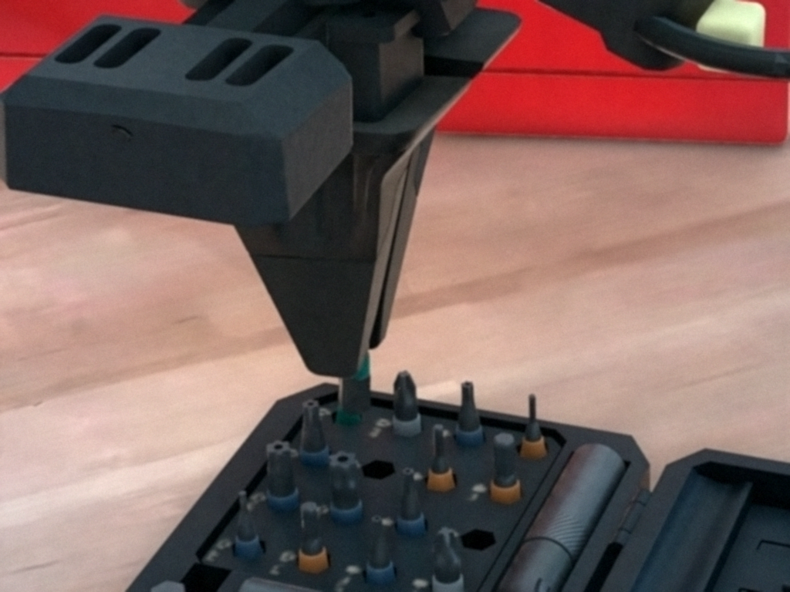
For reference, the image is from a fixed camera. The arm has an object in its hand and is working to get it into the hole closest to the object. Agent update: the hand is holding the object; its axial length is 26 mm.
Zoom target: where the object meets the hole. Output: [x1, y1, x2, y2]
[270, 330, 450, 510]
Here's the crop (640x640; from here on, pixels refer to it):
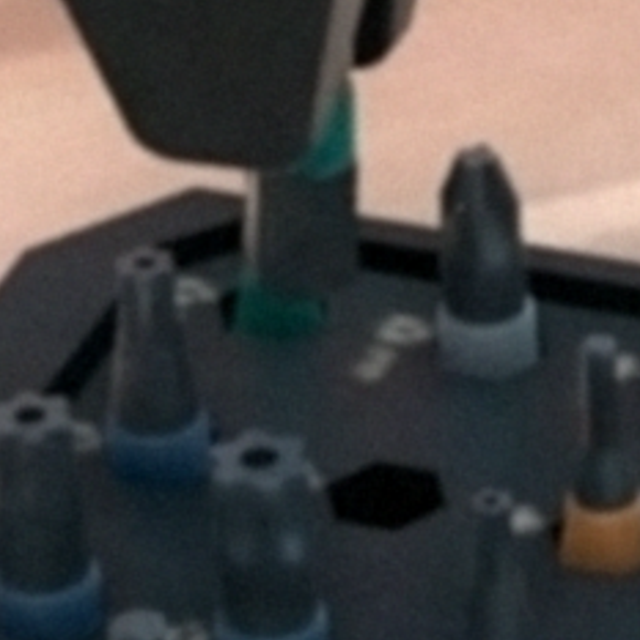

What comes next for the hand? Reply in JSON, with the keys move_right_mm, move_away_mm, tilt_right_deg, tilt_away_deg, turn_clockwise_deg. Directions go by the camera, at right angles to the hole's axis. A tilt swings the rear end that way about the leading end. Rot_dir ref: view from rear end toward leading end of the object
{"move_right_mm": 4.3, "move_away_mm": -4.8, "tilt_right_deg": -4, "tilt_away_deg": 1, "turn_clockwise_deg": 0}
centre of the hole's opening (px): x=386, y=496
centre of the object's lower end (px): x=302, y=278
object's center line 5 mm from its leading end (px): x=303, y=210
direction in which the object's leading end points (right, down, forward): [-0.02, 0.86, 0.51]
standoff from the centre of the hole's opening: 13.4 mm
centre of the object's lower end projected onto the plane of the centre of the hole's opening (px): x=314, y=457
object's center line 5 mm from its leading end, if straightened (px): x=297, y=210
